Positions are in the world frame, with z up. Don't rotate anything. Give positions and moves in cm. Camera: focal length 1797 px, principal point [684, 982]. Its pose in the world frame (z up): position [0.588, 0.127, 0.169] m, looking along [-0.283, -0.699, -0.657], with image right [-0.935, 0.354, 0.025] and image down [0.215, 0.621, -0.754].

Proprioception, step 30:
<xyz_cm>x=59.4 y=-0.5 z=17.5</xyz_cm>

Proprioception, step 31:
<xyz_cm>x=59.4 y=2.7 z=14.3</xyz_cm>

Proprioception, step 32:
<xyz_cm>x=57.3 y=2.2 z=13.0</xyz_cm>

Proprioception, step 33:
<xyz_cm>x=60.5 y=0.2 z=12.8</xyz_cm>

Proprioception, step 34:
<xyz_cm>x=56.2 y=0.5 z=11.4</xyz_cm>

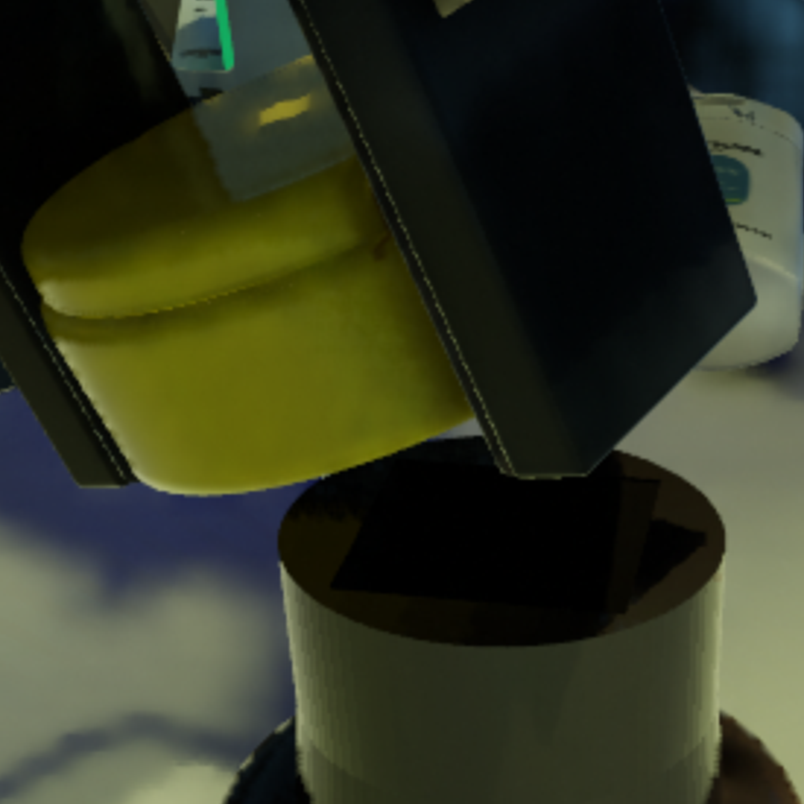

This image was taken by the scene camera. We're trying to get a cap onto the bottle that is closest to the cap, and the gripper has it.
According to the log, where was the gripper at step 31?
x=59.4 y=2.7 z=14.3
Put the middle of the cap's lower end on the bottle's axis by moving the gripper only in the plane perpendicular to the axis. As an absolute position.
x=55.6 y=1.1 z=11.4
